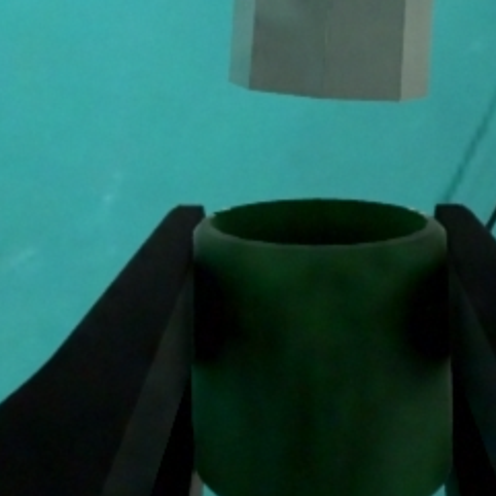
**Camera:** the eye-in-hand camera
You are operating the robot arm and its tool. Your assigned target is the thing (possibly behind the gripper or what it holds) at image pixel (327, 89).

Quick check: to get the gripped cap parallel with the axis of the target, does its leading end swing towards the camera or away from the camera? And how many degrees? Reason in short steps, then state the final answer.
Leading end at (318, 219)
20 mm back along its center line: (321, 448)
If it were straight, that would be at (304, 448)
The difference has a component of 0.8 px away from the camera
At about 4.56 px/mm, that's 0.8 / 4.56 = 0.2 mm
Its tail end leans asin(0.2 / 20) = 1° that way, so its leading end points towards the camera
Answer: away, 1°
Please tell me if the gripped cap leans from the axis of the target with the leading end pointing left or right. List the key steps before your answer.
Leading end at (318, 219)
20 mm back along its center line: (321, 448)
If it were straight, that would be at (304, 448)
The difference has a component of 17.6 px right
At about 11.33 px/mm, that's 17.6 / 11.33 = 1.6 mm
Its tail end leans asin(1.6 / 20) = 5° that way, so its leading end points left
Answer: left
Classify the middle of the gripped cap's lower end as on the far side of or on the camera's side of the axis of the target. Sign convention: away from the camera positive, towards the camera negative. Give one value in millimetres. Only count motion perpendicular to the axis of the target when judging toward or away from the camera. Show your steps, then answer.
Leading end at (318, 219), target at (327, 89)
Gap along the axis ≈ 11.5 mm
Pushed straight on, it lands at (326, 89)
Its miss has a component of 0.7 px towards the camera
Scale that way ≈ 1.04 px/mm
Offset = 0.7 / 1.04 = 0.7 mm
Answer: -0.7
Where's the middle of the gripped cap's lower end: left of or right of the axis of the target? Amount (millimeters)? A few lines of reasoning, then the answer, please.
Leading end at (318, 219), target at (327, 89)
Gap along the axis ≈ 11.5 mm
Pushed straight on, it lands at (326, 89)
Its miss has a component of 0.7 px left
Scale that way ≈ 11.07 px/mm
Offset = 0.7 / 11.07 = 0.1 mm
Answer: left, 0.1 mm
